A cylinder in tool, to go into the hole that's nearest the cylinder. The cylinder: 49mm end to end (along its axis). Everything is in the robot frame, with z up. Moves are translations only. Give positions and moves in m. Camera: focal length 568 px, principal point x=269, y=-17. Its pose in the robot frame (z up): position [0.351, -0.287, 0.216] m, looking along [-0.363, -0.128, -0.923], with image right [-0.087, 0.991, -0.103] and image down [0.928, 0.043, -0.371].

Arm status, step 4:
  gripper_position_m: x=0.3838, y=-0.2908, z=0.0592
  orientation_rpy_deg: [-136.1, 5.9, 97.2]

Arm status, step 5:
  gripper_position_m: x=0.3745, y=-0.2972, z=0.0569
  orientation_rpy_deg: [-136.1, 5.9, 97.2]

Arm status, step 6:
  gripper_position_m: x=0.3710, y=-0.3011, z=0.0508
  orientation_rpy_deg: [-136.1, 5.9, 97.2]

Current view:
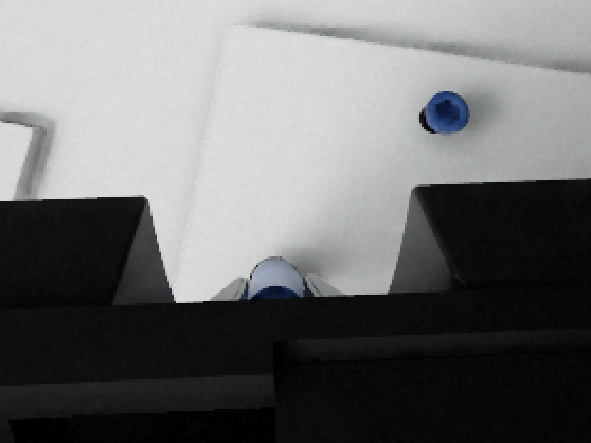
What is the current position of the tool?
x=0.3710, y=-0.3011, z=0.0508
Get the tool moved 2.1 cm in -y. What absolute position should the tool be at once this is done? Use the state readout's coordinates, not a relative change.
x=0.3710, y=-0.3221, z=0.0508
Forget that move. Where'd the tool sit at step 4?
x=0.3838, y=-0.2908, z=0.0592
